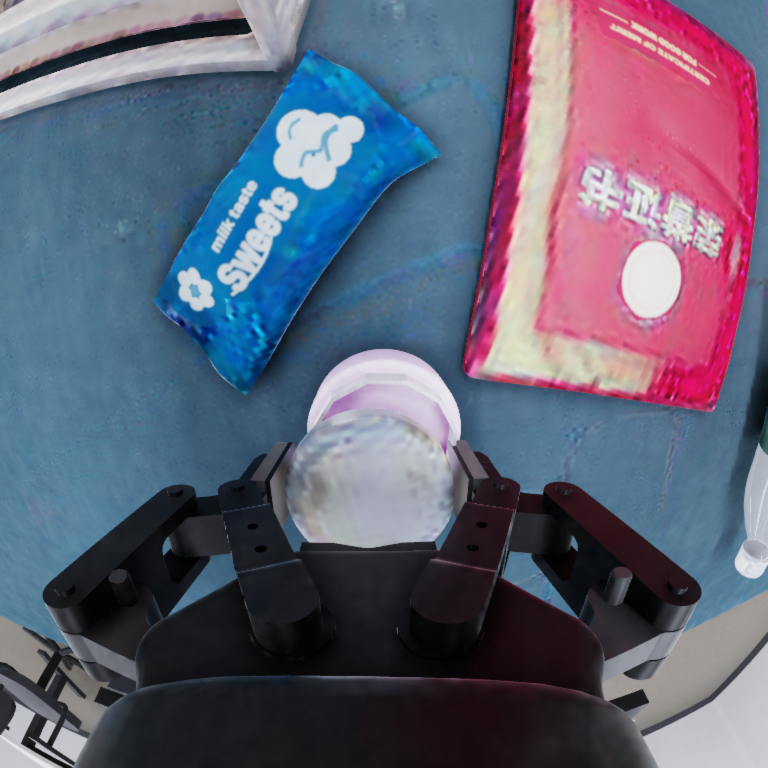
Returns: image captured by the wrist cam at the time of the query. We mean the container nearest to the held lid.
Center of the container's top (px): (384, 448)
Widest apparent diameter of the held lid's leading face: 161 px
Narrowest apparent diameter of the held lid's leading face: 143 px
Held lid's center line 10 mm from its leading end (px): (369, 499)
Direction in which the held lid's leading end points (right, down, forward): [-0.03, -0.22, 0.97]
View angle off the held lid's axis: 28 deg
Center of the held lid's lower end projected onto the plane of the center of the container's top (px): (369, 478)
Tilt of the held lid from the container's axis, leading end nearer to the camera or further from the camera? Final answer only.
Further
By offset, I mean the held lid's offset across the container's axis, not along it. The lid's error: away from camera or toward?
Away from the camera.
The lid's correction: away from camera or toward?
Toward the camera.
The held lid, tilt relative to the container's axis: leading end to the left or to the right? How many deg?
0 deg
